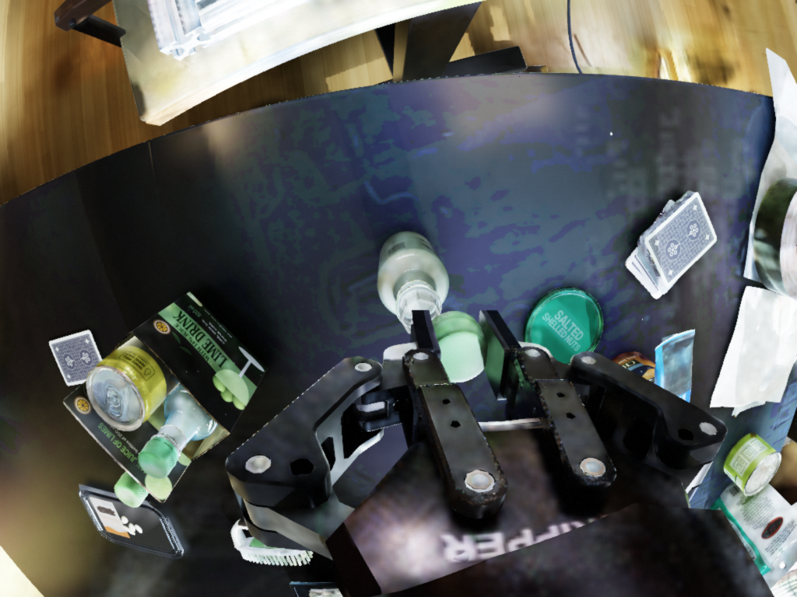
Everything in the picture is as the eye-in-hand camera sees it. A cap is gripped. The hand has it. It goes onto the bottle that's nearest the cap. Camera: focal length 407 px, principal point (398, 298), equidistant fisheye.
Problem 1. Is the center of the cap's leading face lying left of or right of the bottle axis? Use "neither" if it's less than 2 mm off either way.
right

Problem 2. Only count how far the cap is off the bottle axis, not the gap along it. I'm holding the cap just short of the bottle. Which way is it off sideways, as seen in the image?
Right.

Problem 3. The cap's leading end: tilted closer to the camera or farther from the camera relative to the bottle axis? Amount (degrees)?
closer, 5°

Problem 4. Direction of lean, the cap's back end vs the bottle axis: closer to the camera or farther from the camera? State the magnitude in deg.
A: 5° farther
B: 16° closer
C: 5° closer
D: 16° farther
A

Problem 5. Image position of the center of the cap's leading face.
(452, 336)

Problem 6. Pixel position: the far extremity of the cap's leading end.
(459, 360)

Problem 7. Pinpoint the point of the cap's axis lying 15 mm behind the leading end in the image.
(458, 353)

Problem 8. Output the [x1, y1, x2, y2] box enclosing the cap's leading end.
[424, 310, 480, 361]

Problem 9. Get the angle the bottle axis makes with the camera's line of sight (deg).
20°

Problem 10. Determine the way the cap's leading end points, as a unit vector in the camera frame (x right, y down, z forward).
[-0.04, -0.37, 0.93]

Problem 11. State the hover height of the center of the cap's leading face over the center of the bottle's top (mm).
30.1 mm

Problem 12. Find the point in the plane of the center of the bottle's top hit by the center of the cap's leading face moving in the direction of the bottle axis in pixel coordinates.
(443, 314)

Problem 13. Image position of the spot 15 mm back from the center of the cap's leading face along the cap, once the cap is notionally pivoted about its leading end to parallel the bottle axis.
(457, 350)
